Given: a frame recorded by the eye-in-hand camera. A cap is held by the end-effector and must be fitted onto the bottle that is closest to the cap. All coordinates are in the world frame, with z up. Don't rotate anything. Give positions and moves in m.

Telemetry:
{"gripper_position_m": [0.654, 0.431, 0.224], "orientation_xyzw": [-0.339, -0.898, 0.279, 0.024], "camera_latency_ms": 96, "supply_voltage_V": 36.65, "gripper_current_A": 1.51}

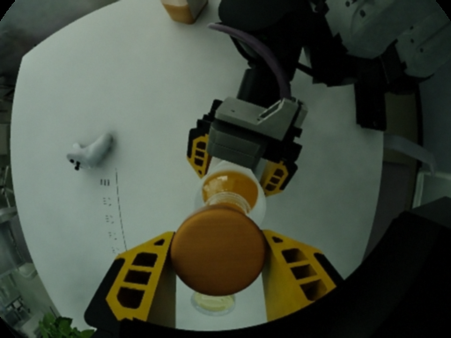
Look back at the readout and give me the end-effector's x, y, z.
[0.654, 0.431, 0.224]
